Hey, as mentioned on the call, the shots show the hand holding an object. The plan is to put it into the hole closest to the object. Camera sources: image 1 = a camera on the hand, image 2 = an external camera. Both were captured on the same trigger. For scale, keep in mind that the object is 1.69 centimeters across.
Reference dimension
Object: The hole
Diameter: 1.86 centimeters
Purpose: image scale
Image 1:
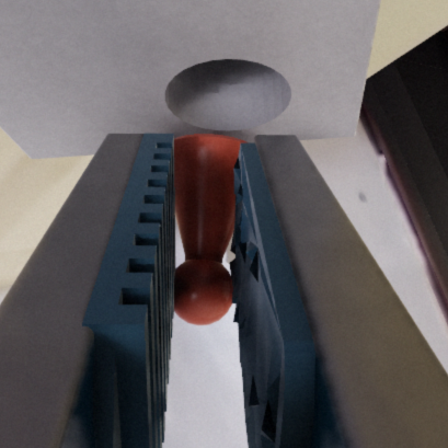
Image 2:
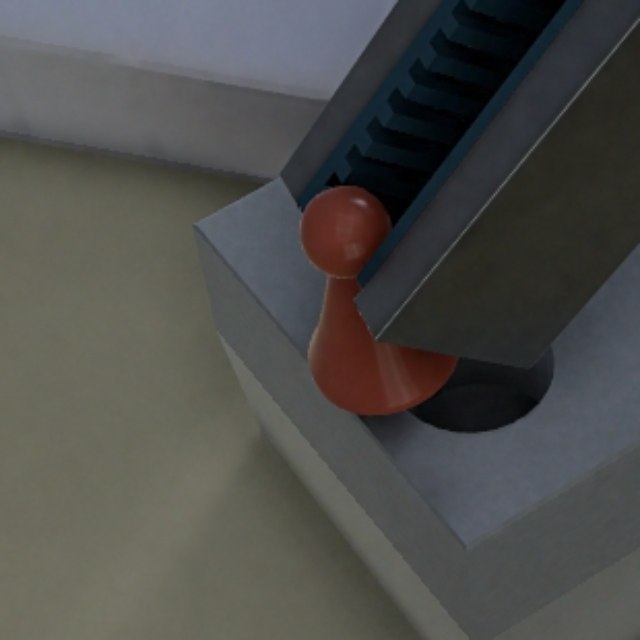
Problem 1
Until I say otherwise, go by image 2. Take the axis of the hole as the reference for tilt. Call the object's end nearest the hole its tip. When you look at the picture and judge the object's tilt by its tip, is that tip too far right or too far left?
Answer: The tip is too far right.
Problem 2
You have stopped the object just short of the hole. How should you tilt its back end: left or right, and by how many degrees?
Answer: Right, 6°
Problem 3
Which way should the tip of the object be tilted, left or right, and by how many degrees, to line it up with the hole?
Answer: Left, 6 degrees
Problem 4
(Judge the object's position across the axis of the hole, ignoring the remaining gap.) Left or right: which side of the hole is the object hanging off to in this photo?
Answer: left
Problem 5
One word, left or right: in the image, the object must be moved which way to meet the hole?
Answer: right
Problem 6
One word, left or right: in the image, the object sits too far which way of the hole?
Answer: left
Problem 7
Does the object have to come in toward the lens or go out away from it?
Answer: out
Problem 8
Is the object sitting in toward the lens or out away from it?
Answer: in
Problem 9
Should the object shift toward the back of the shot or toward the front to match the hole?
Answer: Toward the back
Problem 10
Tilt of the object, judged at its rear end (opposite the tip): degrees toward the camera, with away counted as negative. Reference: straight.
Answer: -2°
